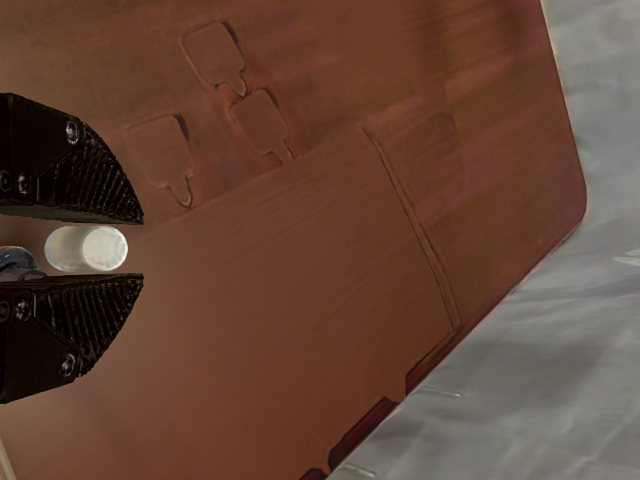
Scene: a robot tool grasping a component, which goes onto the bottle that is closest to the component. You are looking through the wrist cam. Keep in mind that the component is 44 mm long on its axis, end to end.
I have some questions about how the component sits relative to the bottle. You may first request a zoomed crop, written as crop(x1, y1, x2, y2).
crop(0, 150, 160, 310)
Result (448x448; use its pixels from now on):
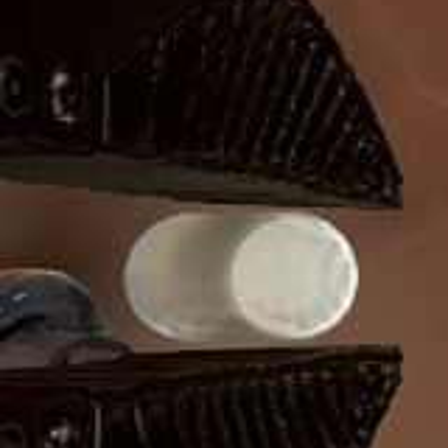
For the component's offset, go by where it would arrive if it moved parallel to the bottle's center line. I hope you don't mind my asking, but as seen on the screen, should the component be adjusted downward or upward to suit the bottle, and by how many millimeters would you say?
Downward, 15 mm
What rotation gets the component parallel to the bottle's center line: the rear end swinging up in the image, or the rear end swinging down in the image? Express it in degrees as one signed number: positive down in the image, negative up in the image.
-1
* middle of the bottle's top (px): (94, 380)
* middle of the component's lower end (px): (193, 276)
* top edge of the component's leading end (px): (194, 212)
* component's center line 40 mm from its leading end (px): (284, 277)
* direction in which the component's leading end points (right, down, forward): [-0.63, 0.01, 0.78]
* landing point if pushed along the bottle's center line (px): (162, 277)
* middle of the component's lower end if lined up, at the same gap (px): (122, 385)
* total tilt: 1 deg
